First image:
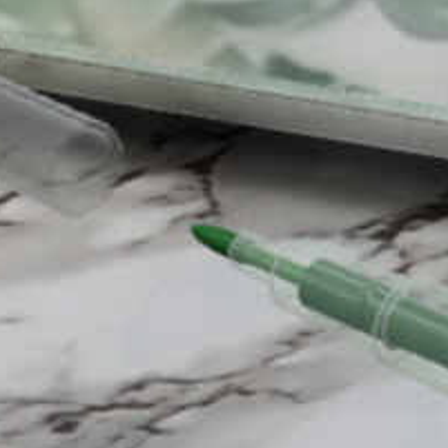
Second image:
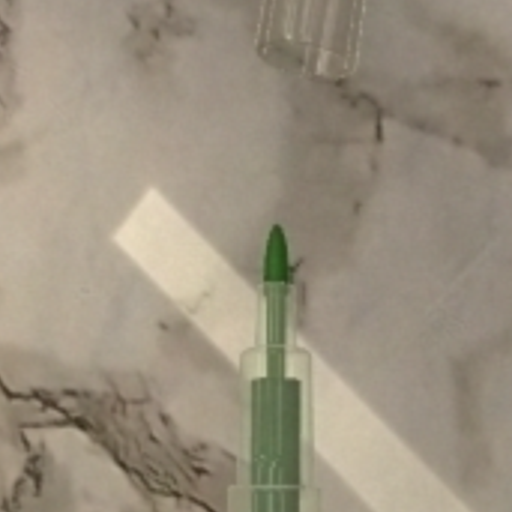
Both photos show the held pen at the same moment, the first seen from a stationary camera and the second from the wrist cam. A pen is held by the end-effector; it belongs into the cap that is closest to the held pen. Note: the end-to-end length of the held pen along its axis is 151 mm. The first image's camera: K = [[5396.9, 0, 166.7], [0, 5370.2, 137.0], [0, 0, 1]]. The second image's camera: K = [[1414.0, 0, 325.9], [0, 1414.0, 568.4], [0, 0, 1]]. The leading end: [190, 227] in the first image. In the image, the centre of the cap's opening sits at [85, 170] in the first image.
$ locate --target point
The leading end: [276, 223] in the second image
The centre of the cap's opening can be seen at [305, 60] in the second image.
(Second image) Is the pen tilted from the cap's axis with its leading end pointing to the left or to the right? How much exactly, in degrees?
Left, 8.3 degrees
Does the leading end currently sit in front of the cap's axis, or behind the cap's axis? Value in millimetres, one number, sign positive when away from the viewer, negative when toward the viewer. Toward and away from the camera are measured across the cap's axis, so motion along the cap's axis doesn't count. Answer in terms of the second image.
0.4
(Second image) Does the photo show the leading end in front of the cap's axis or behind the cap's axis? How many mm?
Behind, 0.4 mm
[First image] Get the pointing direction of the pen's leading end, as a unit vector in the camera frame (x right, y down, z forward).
[-0.76, -0.33, 0.56]
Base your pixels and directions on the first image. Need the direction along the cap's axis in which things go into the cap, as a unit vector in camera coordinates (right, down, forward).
[-0.67, -0.32, 0.67]
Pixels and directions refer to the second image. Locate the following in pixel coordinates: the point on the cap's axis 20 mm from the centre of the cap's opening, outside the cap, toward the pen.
[275, 254]
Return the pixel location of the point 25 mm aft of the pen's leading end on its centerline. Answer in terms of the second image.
[275, 468]
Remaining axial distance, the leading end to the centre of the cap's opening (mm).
16.7 mm
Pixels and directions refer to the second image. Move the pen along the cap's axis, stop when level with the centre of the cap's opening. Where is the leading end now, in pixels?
[301, 60]
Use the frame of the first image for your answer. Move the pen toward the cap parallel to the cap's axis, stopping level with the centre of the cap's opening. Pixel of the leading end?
[81, 173]
